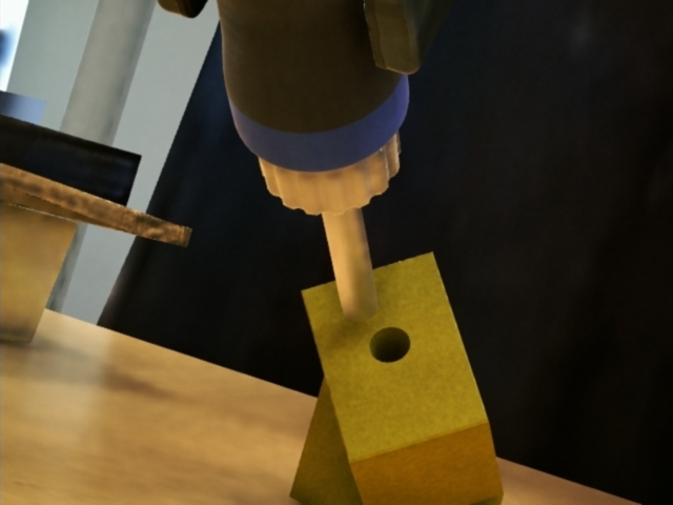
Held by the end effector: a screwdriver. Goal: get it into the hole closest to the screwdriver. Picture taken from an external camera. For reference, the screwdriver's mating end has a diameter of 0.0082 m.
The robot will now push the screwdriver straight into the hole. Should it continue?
Not yet. Tilt the screwdriver's rear end 3.1° left, pivoting on its leading end. Move the screwdriver 4.1 mm right and 7.1 mm closer to the camera. Then guide it straight in.
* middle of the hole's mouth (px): (389, 344)
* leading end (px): (360, 307)
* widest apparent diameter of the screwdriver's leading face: 35 px
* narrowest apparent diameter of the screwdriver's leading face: 29 px
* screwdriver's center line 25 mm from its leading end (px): (347, 242)
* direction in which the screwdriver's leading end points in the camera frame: [0.11, 0.57, 0.81]
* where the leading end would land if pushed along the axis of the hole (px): (364, 323)
